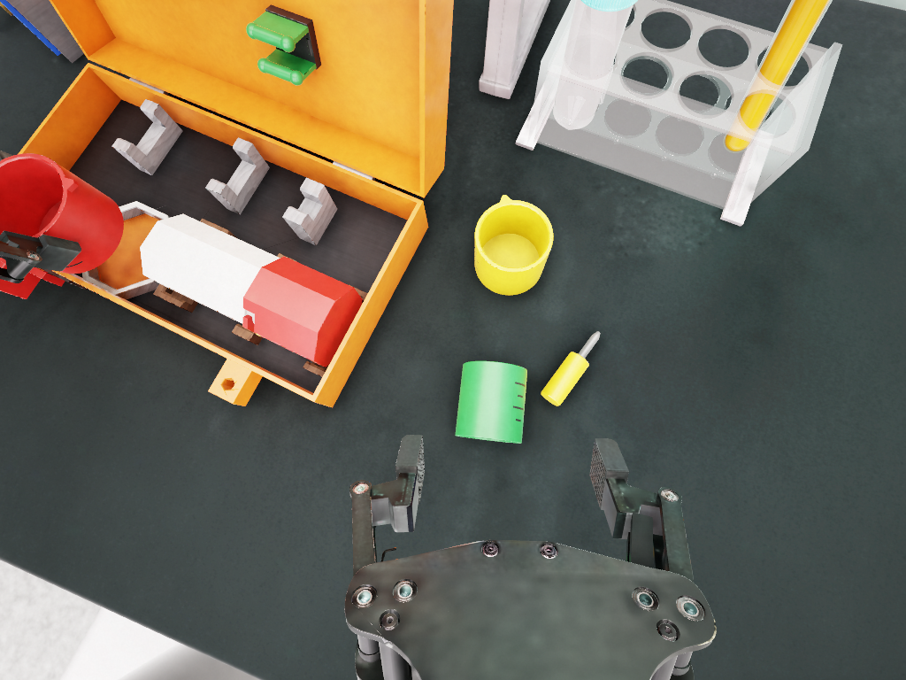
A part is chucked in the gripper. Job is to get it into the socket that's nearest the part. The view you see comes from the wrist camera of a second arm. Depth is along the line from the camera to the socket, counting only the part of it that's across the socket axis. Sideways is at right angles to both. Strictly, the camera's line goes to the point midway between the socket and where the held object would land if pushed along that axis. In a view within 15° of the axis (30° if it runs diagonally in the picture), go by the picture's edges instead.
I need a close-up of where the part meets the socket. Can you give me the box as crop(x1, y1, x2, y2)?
crop(0, 130, 250, 380)
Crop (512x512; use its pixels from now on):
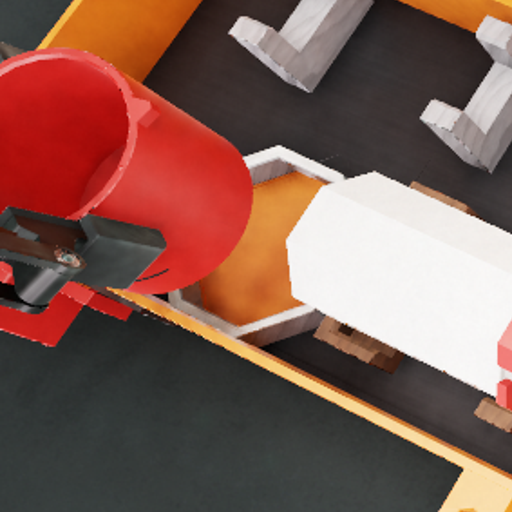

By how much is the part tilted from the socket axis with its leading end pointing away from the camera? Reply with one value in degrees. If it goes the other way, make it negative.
1

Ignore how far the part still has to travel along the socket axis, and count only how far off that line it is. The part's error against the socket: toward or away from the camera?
Away

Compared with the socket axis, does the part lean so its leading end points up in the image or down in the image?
Up

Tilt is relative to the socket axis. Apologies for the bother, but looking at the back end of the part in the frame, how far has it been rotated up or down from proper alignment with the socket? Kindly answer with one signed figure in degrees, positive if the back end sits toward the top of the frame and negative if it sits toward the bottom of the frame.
-2°
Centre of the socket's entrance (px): (256, 239)
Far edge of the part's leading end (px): (98, 170)
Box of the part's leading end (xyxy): [78, 127, 253, 294]
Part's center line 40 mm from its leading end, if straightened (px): (43, 140)
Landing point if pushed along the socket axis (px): (241, 251)
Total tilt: 2°
